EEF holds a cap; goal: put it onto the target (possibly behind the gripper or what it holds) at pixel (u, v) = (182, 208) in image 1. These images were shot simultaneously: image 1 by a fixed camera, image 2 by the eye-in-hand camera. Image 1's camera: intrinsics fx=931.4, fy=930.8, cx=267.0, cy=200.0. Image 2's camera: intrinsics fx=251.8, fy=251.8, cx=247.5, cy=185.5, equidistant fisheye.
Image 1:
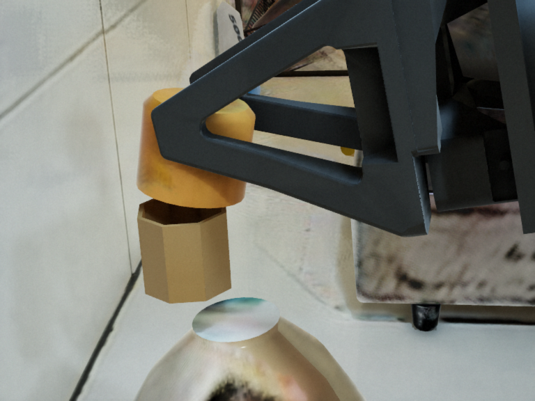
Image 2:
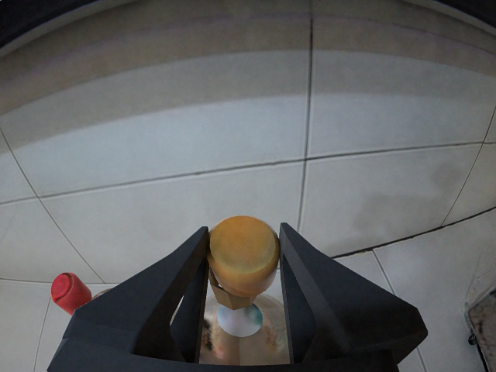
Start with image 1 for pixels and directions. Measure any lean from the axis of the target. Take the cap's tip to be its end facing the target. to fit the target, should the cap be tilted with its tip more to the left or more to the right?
right
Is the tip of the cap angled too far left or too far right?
Too far left
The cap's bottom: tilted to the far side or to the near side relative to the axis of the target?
near side
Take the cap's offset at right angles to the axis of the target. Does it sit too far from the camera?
Yes.
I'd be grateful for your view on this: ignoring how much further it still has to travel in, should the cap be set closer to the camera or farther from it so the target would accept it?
closer
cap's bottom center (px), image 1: (190, 188)
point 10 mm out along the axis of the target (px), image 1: (179, 177)
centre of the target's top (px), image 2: (231, 269)
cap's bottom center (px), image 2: (245, 267)
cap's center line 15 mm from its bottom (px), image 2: (245, 255)
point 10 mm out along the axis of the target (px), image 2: (229, 259)
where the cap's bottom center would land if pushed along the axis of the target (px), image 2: (245, 270)
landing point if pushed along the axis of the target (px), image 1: (191, 198)
